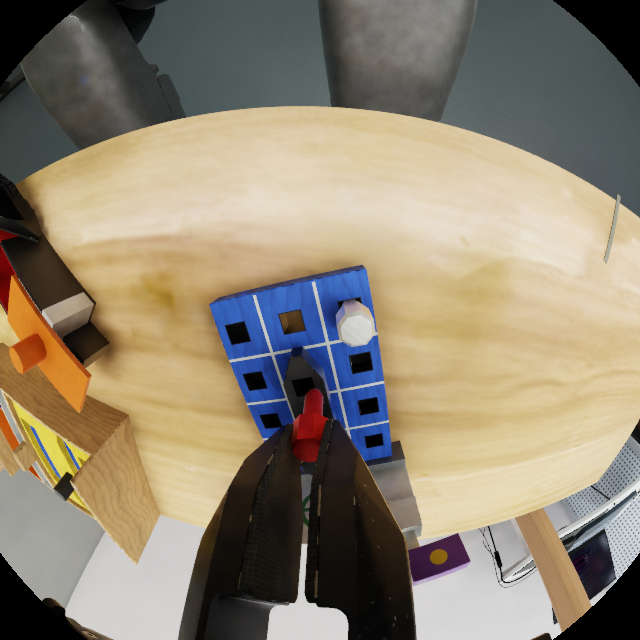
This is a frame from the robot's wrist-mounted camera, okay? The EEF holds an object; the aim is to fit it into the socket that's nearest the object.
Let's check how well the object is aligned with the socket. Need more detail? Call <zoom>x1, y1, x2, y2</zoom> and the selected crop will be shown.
<zoom>260, 340, 380, 460</zoom>
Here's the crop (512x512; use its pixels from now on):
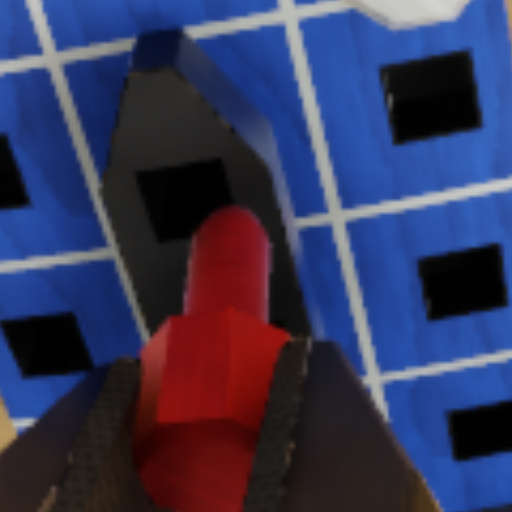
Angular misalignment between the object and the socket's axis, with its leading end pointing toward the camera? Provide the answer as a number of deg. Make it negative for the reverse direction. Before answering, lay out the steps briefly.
If it were straight, the object would be seen about 35° from end-on
It's seen about 41° from end-on
Its rear end leans 41 - 35 = 6° away from the camera, so its leading end points toward the camera
So: 6
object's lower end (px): [233, 222]
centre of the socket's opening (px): [188, 201]
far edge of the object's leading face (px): [230, 245]
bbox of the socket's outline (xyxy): [133, 157, 242, 243]
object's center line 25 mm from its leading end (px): [213, 459]
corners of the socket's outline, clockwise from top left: [133, 171], [221, 157], [242, 230], [156, 243]
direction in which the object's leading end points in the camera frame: [0.04, -0.43, 0.90]
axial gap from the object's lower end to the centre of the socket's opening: 2.9 mm
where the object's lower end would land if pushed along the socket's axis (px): [234, 203]
